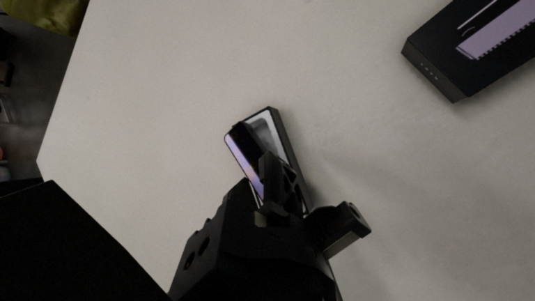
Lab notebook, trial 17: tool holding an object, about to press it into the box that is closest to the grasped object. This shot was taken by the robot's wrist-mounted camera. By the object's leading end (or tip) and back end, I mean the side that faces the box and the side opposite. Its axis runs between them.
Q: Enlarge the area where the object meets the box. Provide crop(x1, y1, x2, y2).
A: crop(150, 70, 350, 270)
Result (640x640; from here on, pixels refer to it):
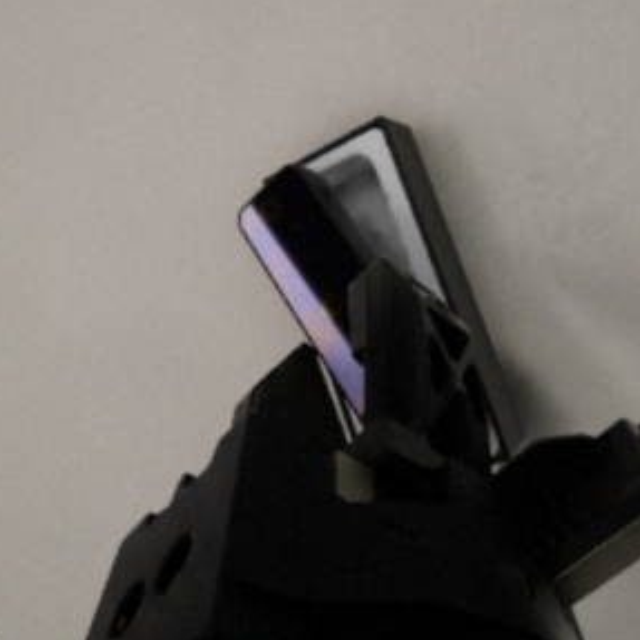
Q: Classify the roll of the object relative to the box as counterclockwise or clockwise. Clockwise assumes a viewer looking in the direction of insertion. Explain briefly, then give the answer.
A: Across its leading end, its midline runs from (293, 196) to (455, 436)
Matched to the box, that would run from (325, 173) to (415, 454)
So it's rolled about 18° counterclockwise
=> Counterclockwise
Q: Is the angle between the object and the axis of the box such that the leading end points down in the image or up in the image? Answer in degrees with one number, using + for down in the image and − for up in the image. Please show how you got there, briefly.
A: Leading end at (368, 308)
10 mm back along its center line: (351, 309)
If it were straight, that would be at (352, 312)
The difference has a component of 2.5 px up in the image
At about 3.66 px/mm, that's 2.5 / 3.66 = 0.7 mm
Its back end leans asin(0.7 / 10) = 4° that way, so its leading end points down in the image
=> 4
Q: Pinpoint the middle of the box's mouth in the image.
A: (375, 307)
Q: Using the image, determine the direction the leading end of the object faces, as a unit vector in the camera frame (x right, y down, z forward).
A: [0.45, 0.03, 0.89]
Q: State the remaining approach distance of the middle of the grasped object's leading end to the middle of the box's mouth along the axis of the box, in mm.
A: 5.2 mm
